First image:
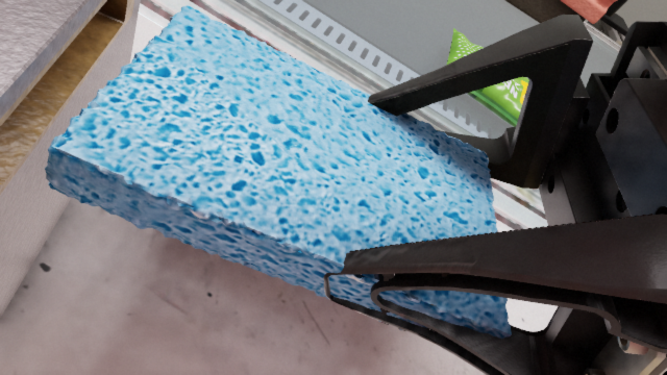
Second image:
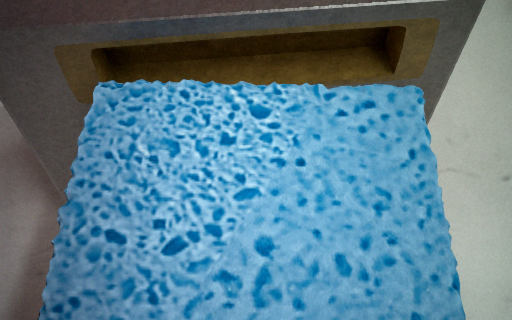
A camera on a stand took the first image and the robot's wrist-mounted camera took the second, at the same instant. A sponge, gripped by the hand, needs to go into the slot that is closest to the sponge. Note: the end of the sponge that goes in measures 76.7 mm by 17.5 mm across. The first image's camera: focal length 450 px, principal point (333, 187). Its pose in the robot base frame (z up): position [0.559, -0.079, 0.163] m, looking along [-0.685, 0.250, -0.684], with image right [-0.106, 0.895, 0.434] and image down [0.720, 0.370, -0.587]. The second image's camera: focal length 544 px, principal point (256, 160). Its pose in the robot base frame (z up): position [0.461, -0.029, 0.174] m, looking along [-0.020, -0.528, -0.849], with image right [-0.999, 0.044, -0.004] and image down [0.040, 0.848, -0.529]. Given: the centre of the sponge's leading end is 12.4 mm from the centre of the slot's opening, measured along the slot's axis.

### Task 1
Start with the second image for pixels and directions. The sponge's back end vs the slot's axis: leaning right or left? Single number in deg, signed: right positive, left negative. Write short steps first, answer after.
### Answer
Leading end at (259, 100)
50 mm back along its center line: (255, 300)
If it were straight, that would be at (286, 301)
The difference has a component of 29.8 px left
At about 5.15 px/mm, that's 29.8 / 5.15 = 5.8 mm
Its back end leans asin(5.8 / 50) = 7° that way, so its leading end points right
So: -7
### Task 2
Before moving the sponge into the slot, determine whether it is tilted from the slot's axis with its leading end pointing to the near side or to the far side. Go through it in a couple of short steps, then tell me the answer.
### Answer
Leading end at (259, 100)
50 mm back along its center line: (255, 300)
If it were straight, that would be at (286, 301)
The difference has a component of 2.9 px to the near side
At about 1.57 px/mm, that's 2.9 / 1.57 = 1.8 mm
Its back end leans asin(1.8 / 50) = 2° that way, so its leading end points to the far side
So: far side
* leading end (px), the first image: (124, 79)
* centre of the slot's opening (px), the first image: (76, 63)
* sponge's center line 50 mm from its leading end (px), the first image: (287, 152)
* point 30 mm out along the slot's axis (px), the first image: (185, 105)
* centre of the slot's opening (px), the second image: (252, 62)
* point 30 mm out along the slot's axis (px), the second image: (265, 162)
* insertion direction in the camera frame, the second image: [-0.10, -0.84, 0.53]
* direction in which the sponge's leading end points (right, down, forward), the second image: [0.02, -0.83, 0.55]
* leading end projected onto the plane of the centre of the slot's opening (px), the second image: (254, 62)
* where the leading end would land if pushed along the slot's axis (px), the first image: (77, 61)
